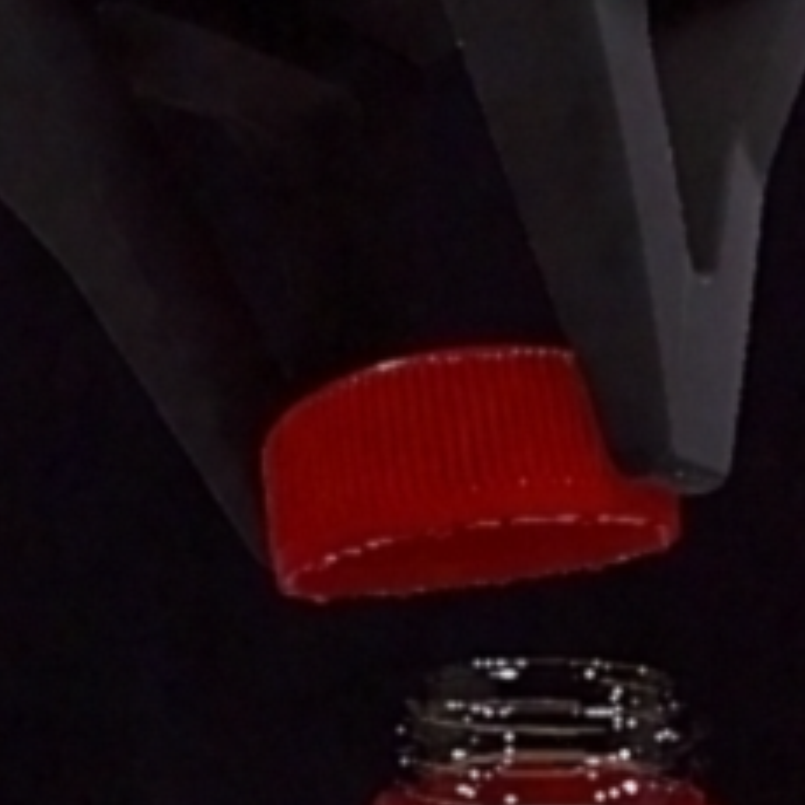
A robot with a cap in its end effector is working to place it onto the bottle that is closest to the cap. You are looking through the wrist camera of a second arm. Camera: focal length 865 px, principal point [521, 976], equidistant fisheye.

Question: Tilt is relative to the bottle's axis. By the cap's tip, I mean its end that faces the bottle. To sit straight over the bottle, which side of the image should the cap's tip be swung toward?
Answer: Left
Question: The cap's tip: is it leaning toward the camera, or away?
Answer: toward
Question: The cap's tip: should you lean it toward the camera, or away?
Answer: away
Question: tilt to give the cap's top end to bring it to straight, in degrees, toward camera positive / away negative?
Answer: +10°
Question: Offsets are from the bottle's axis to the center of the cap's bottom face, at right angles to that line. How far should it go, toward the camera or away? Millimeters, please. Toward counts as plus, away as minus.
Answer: -4.6 mm
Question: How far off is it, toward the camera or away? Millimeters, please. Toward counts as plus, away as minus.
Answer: +4.6 mm
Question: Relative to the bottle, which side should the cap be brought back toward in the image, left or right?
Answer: Right
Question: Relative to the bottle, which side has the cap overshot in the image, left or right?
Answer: Left
